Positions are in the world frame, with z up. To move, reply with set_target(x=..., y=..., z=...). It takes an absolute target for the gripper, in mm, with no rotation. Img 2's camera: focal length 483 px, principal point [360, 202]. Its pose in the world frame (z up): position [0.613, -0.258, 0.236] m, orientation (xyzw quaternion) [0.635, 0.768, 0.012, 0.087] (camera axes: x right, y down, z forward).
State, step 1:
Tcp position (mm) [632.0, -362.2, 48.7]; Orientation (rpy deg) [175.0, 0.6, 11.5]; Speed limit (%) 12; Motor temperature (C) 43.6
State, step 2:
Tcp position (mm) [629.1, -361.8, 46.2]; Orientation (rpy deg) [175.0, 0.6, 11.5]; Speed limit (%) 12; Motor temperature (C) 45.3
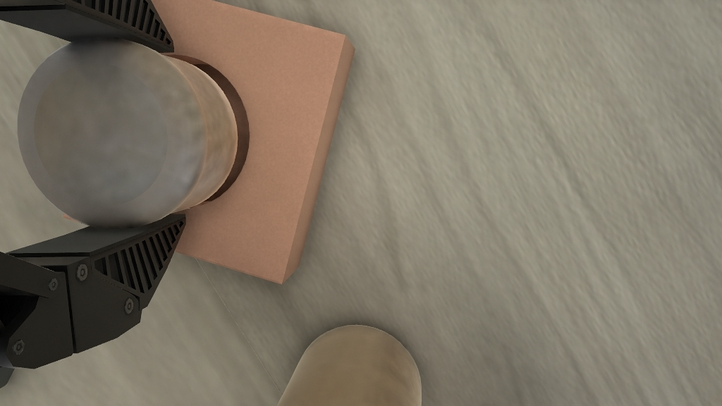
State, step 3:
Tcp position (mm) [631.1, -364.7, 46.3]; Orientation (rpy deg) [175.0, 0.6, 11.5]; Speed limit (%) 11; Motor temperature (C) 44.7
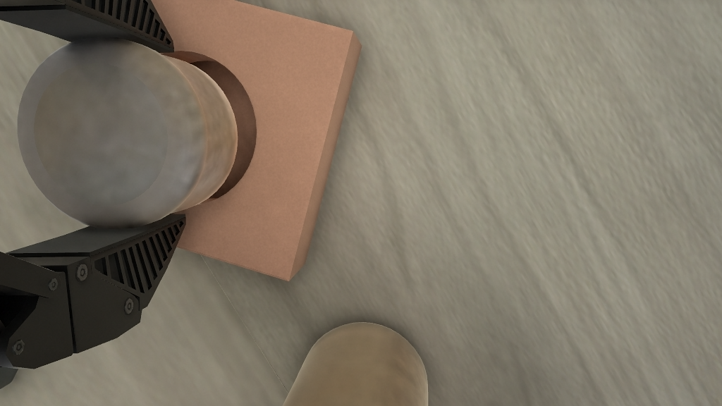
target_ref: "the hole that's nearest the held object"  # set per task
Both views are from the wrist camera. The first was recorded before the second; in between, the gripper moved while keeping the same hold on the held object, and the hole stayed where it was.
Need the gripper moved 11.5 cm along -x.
set_target(x=516.1, y=-364.7, z=46.3)
